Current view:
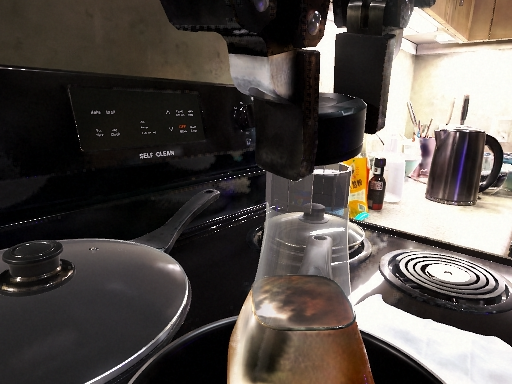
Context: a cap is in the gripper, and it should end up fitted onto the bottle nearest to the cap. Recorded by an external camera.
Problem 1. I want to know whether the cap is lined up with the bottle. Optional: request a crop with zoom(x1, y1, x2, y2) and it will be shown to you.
zoom(230, 50, 380, 200)
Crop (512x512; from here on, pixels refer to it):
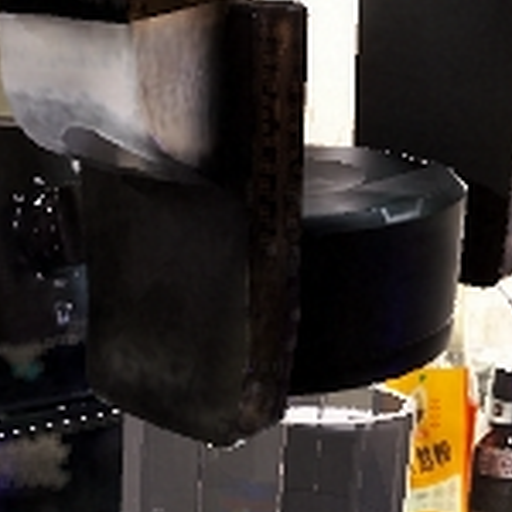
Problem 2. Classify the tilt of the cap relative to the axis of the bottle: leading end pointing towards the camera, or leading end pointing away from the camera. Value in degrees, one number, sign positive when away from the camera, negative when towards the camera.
+13
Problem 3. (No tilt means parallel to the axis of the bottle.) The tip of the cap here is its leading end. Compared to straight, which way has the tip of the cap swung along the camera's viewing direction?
Away from the camera
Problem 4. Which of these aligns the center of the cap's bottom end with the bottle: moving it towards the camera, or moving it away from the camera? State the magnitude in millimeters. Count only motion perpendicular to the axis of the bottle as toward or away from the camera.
Can't tell exactly from this view: probably between 9.0 mm towards and 2.0 mm away. I'd look again from closer, or from another side.
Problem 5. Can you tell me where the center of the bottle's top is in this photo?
(270, 394)
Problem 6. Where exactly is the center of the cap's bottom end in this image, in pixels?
(275, 342)
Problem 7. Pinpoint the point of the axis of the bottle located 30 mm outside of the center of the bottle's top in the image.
(288, 133)
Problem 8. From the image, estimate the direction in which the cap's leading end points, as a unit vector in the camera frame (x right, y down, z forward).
[0.05, 0.88, 0.46]
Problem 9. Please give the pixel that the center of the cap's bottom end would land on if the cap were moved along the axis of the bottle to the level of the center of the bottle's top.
(272, 394)
